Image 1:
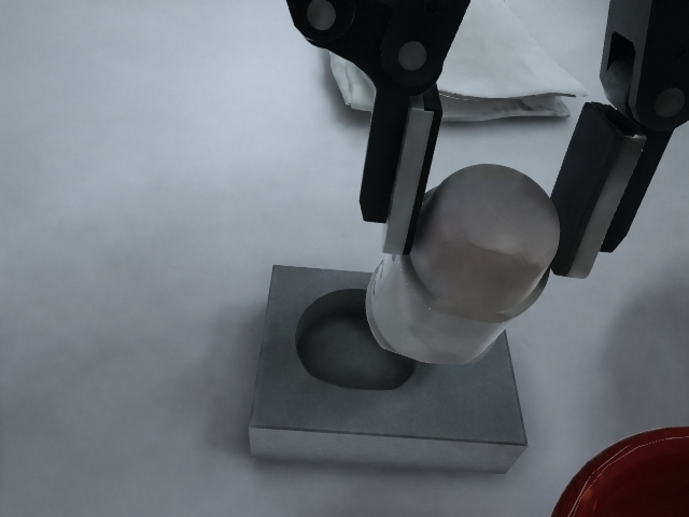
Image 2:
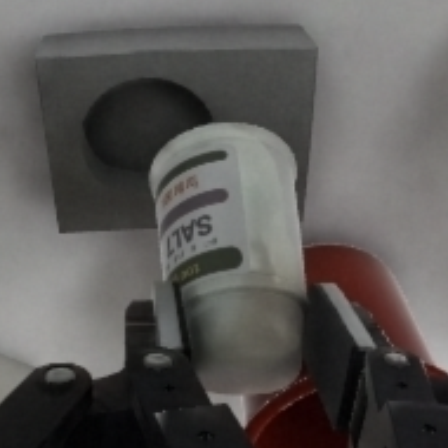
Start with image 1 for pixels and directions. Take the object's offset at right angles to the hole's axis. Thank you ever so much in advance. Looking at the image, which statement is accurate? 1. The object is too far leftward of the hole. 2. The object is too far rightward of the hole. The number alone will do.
2
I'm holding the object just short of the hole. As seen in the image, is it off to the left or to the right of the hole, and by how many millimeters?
To the right, 21.3 mm
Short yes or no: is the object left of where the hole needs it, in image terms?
No
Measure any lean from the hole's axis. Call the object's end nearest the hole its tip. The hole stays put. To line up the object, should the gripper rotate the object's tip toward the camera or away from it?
Rotate the tip 19.7° toward the camera.
